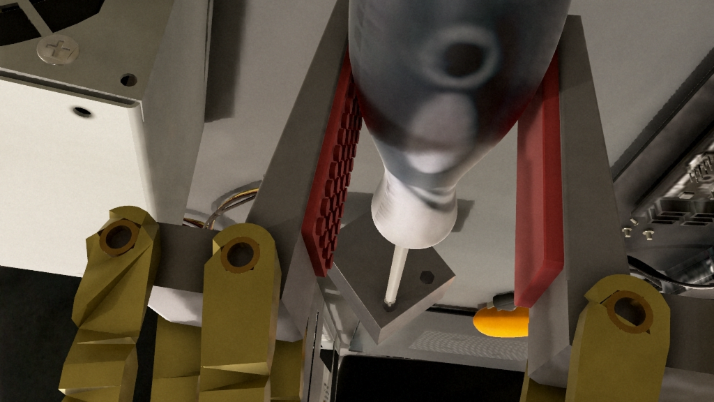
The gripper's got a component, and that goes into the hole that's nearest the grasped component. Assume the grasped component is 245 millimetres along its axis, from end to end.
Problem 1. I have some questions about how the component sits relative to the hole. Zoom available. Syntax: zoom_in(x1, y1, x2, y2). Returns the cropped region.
zoom_in(340, 250, 440, 350)
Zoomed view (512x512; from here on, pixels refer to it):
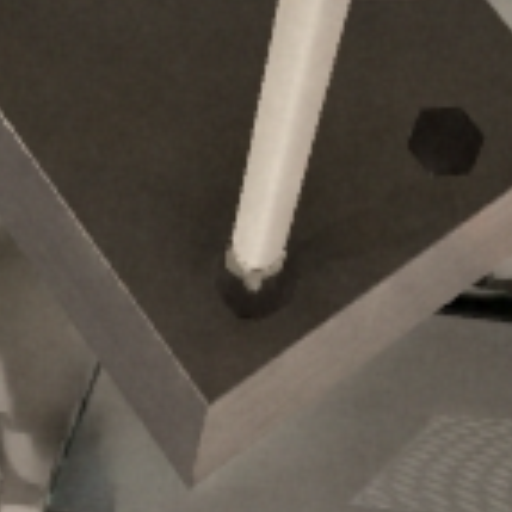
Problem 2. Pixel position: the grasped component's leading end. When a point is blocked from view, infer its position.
(250, 275)
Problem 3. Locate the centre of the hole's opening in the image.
(254, 276)
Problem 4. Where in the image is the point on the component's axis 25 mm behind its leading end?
(263, 213)
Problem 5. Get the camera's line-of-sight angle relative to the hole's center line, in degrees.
15
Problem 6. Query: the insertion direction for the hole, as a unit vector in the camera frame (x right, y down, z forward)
[0.00, 0.44, 0.90]
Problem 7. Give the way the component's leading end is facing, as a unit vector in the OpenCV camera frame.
[0.00, 0.44, 0.90]
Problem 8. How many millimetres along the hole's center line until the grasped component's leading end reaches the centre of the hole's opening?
Hard to tell from nearly end-on: about 0 to 12 mm. A side view would help.
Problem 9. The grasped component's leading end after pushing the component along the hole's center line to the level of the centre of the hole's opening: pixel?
(250, 276)
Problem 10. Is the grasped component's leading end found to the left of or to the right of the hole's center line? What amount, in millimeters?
0.5 mm left
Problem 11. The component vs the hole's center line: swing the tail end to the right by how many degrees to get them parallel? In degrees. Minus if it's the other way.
0
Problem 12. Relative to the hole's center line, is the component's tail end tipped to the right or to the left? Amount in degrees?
0 deg
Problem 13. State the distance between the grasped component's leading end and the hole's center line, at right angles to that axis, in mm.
0.5
